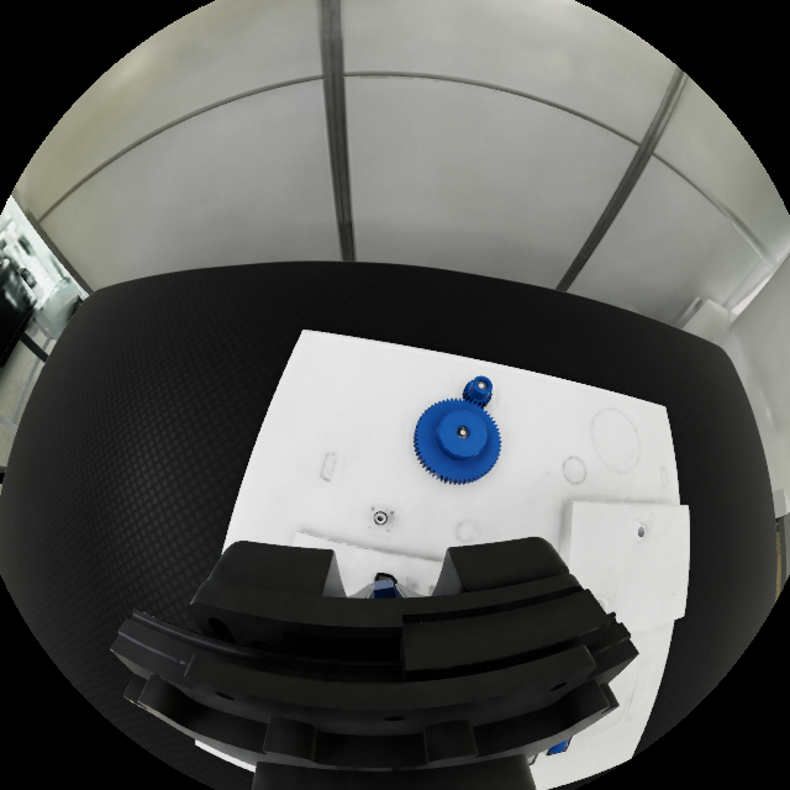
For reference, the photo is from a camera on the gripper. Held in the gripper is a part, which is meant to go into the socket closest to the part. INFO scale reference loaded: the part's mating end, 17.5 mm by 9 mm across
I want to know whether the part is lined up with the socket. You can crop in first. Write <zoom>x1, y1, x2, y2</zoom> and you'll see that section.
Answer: <zoom>340, 540, 470, 670</zoom>
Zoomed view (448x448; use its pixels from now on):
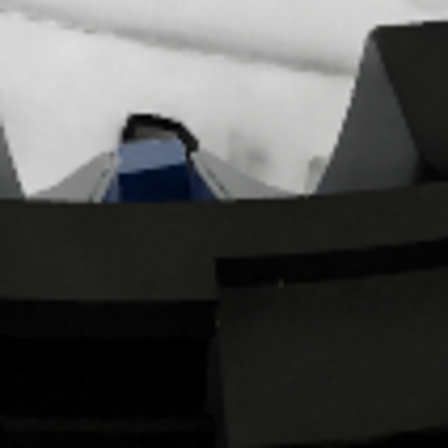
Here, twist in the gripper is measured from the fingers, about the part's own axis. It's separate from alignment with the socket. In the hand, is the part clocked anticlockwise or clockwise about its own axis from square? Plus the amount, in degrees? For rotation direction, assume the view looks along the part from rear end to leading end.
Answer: 10° anticlockwise
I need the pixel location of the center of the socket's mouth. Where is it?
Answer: (154, 178)
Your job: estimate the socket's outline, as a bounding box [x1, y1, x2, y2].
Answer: [117, 124, 187, 226]
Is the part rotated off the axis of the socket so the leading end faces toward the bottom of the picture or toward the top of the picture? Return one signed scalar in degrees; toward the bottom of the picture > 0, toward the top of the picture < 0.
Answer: -7
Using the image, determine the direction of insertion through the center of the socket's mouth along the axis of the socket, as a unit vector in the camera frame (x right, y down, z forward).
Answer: [-0.04, 0.48, 0.88]
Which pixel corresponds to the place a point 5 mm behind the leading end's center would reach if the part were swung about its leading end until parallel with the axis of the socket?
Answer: (156, 190)
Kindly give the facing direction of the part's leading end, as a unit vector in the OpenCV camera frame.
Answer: [-0.05, 0.36, 0.93]
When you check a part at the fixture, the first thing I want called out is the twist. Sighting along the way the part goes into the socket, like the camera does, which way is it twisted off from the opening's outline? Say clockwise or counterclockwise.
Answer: counterclockwise
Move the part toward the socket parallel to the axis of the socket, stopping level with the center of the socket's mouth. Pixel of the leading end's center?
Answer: (155, 178)
